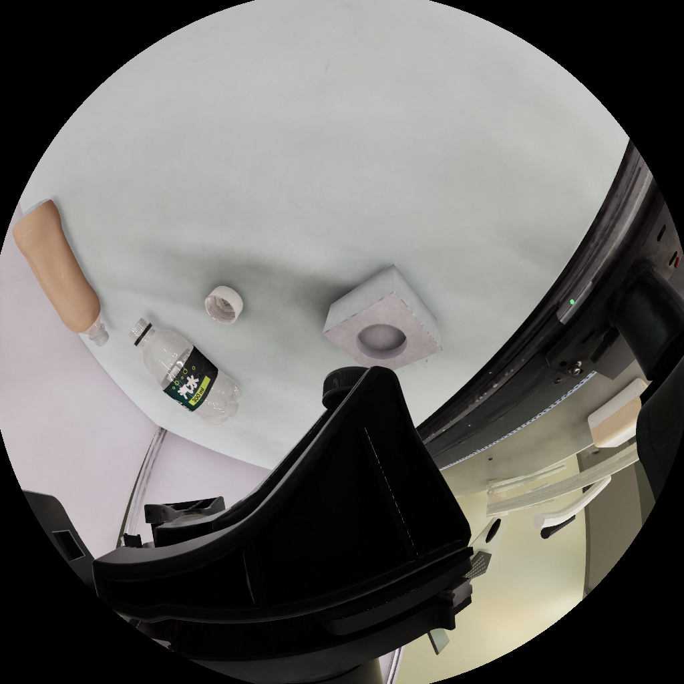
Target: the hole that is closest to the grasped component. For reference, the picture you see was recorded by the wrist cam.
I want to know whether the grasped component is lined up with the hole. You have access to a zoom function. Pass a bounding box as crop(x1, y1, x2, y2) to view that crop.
crop(240, 250, 420, 430)
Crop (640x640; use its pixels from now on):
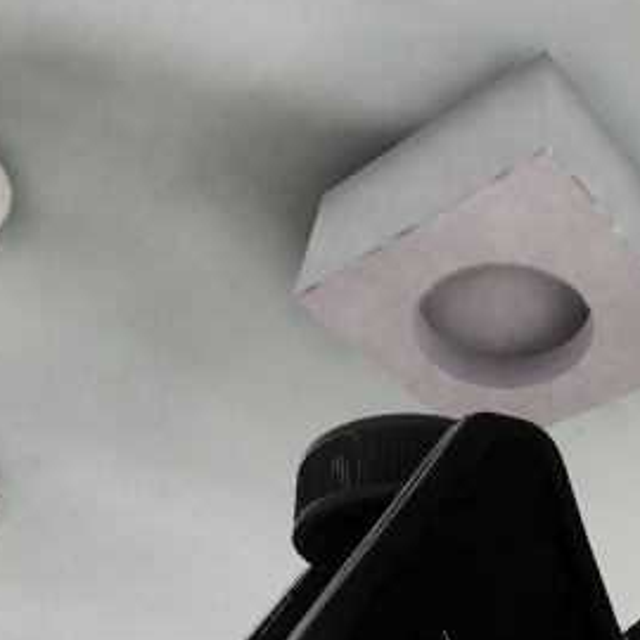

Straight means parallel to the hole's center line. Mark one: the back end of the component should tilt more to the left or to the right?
left

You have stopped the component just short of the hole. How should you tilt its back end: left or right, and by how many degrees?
Left, 8.0°

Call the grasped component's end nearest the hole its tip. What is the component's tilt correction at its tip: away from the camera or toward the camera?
The tip needs 5.6° away from the camera.

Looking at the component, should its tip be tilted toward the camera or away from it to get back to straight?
away

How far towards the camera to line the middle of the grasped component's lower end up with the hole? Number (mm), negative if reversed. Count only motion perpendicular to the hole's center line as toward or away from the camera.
-11

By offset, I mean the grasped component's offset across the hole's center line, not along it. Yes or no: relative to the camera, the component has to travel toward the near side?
No

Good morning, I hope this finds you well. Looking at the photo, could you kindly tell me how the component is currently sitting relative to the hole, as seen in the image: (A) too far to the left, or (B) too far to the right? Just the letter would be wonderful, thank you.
A

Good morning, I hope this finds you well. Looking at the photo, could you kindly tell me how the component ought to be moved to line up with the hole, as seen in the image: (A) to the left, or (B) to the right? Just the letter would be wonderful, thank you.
B
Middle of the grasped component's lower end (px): (404, 462)
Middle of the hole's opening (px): (502, 330)
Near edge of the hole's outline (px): (511, 263)
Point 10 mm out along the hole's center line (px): (500, 373)
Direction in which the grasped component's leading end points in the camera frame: [0.01, -0.79, 0.61]
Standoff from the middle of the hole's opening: 37 mm
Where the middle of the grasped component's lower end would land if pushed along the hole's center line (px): (431, 277)
